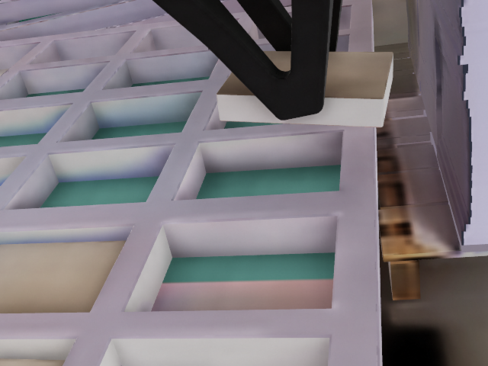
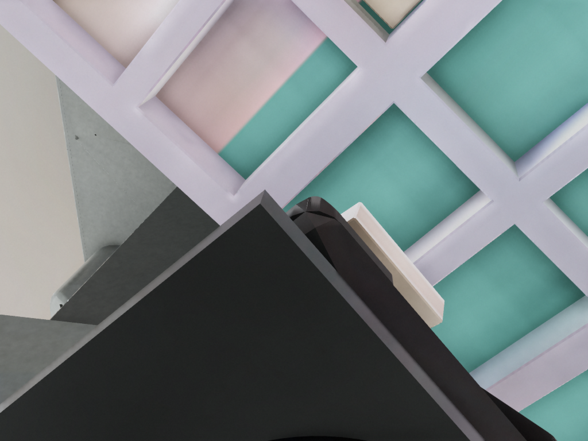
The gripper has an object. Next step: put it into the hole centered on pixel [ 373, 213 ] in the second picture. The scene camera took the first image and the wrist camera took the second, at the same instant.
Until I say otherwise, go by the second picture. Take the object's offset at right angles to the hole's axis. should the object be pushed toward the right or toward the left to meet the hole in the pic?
toward the right
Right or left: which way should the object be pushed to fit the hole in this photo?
It should be pushed to the right.
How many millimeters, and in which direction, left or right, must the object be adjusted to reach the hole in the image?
5.7 mm, right
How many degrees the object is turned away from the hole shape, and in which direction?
6° clockwise
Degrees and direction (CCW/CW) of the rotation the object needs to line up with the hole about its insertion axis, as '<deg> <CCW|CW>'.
6 CCW
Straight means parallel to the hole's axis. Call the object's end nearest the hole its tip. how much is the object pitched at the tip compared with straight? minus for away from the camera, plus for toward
+4°
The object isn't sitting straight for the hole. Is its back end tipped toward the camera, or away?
Away
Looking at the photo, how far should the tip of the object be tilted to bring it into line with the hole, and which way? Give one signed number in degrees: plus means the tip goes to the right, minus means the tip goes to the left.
-2°
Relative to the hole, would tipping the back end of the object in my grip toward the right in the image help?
Yes
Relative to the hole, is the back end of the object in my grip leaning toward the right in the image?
No
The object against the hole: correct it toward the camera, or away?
toward the camera
